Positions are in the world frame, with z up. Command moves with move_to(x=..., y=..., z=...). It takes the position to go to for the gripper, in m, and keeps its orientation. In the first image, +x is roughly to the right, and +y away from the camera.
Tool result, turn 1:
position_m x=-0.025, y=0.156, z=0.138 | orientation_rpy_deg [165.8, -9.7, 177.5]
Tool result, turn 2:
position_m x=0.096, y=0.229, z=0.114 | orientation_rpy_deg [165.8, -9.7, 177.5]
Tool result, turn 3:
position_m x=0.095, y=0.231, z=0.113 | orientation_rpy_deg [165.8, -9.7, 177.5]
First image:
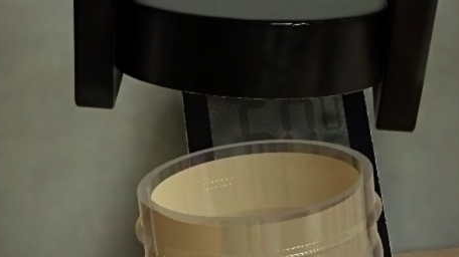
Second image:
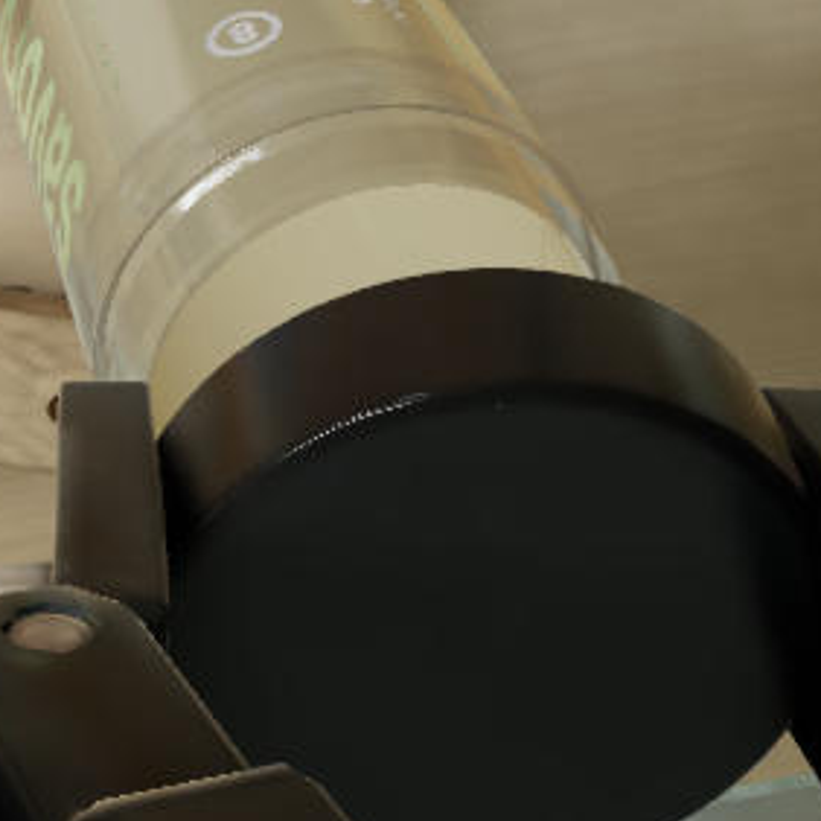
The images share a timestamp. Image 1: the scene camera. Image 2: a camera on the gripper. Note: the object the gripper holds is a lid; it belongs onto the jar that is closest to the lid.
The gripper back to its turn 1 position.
move_to(x=-0.025, y=0.156, z=0.138)

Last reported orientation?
[165.8, -9.7, 177.5]

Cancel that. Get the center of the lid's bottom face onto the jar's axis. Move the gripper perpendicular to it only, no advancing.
move_to(x=0.094, y=0.235, z=0.113)

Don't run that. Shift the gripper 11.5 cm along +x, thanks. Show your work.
Now at x=0.095, y=0.231, z=0.113
Move by x=0.115, y=0.000, z=0.000
x: 0.095 + 0.115 = 0.210
y: 0.231 + 0.000 = 0.231
z: 0.113 + 0.000 = 0.113
Final answer: move_to(x=0.210, y=0.231, z=0.113)
